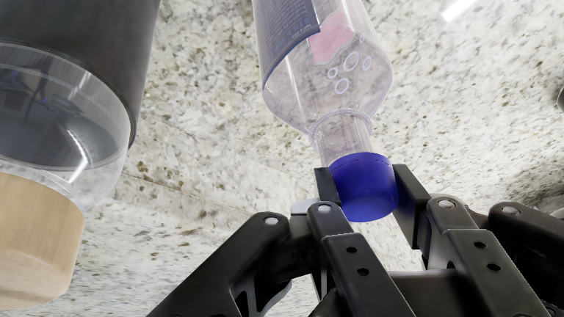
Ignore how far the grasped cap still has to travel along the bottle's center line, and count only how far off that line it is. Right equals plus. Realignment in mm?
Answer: -3 mm
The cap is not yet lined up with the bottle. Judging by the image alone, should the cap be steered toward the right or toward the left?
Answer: Toward the left
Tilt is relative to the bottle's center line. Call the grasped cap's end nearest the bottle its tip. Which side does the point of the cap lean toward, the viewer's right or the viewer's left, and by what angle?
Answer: The viewer's right, 5°
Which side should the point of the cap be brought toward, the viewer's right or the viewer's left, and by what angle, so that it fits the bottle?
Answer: The viewer's left, 5°
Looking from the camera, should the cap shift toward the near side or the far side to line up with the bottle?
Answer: Near side
